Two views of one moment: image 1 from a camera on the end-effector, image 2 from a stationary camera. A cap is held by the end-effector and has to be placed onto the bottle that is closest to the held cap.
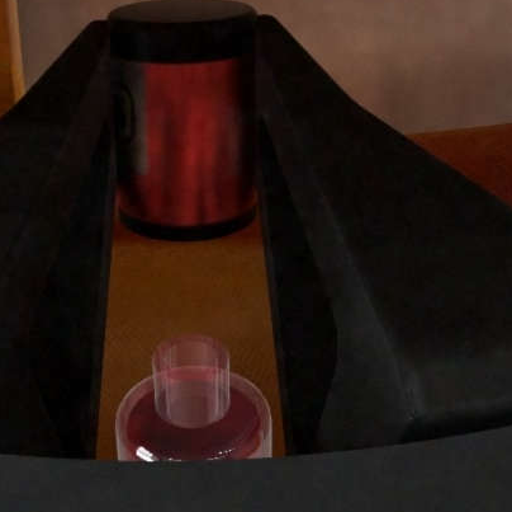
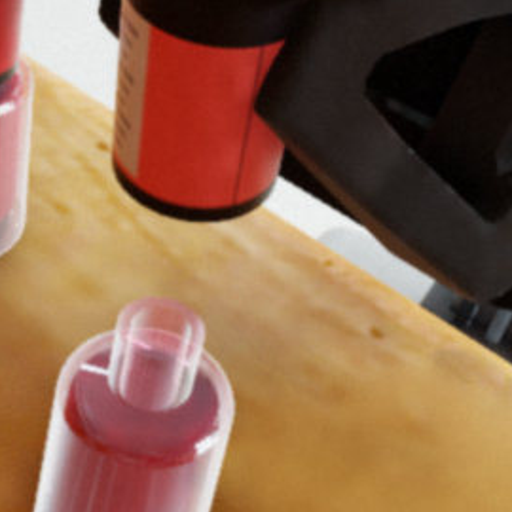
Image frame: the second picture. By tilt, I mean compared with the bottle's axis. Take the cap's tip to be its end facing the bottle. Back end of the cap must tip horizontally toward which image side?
Right
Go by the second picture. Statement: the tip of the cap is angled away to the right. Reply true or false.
true
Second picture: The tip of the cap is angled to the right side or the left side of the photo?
It is angled to the right side.
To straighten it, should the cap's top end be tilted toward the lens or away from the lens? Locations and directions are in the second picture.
Away from the lens, 4.1 degrees.
